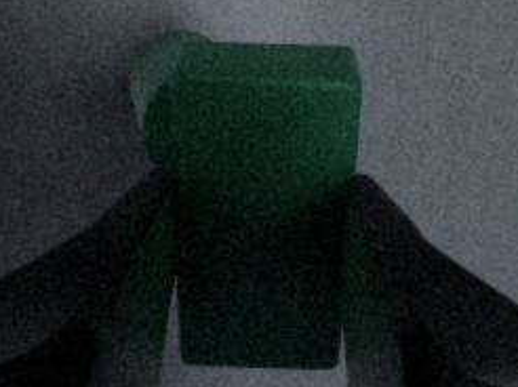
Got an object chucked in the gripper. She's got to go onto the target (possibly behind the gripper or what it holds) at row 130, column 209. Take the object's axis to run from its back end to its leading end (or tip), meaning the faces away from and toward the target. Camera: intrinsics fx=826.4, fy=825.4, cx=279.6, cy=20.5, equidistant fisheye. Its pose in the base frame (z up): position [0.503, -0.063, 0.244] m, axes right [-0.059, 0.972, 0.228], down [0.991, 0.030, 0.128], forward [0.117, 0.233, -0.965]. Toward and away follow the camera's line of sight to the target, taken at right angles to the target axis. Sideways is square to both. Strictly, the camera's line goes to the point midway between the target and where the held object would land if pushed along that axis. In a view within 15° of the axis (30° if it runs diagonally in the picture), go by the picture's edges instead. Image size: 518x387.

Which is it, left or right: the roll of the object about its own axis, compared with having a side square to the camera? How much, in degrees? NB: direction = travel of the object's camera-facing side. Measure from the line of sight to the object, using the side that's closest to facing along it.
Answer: 1° left

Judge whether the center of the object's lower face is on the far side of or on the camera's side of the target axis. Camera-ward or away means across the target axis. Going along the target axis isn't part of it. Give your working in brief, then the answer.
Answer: Leading end at (264, 193), target at (209, 130)
Gap along the axis ≈ 39.2 mm
Pushed straight on, it lands at (228, 137)
Its miss has a component of 16.0 px away from the camera
Scale that way ≈ 4.14 px/mm
Offset = 16.0 / 4.14 = 3.9 mm
Answer: Far side

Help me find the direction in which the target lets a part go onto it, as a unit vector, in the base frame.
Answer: [0.00, 0.00, -1.00]

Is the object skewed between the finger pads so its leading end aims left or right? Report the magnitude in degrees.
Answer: 0°

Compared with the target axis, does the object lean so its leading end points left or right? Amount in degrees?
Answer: 18° right

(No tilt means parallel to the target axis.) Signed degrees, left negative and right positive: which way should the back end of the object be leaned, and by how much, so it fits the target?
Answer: +18°

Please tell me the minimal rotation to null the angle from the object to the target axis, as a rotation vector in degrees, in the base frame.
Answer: [-13, -13, 0]

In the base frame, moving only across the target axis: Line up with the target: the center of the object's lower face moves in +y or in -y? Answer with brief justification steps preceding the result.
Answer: Move right ≈ -2.9 mm, along [-0.54, 0.84, 0.00]
Move away from the camera ≈ -3.9 mm, along [0.84, 0.54, 0.00]
y: -2.9 × 0.84 + -3.9 × 0.54 = -4.5 mm
Answer: -y
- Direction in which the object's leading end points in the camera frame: [0.01, -0.33, 0.94]
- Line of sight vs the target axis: 17°
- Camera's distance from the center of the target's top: 19.0 cm
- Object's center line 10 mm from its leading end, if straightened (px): (276, 211)
